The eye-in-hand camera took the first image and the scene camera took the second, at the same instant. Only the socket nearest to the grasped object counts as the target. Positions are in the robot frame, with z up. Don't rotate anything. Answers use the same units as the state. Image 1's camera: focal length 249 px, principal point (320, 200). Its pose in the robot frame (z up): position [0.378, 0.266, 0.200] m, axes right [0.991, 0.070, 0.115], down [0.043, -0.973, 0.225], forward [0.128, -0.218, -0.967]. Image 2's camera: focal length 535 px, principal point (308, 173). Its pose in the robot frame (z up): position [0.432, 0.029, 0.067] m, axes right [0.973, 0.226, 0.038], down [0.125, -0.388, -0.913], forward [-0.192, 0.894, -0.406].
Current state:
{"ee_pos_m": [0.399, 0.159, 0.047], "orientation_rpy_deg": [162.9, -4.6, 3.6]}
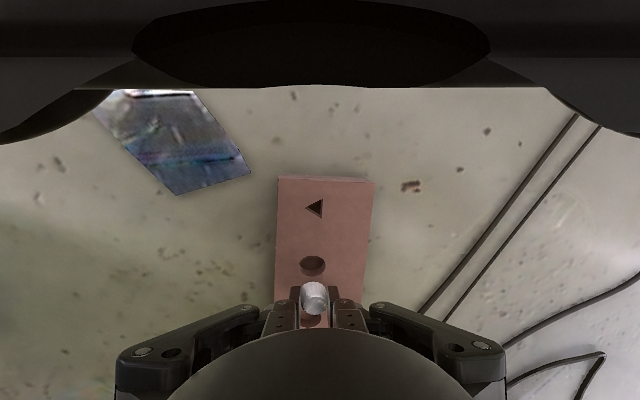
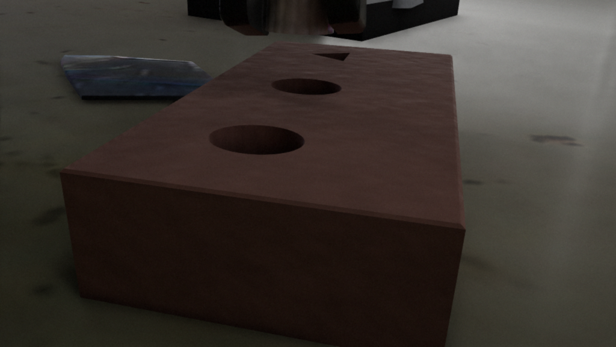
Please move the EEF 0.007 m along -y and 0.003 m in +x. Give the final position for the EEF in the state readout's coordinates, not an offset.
[0.402, 0.152, 0.047]
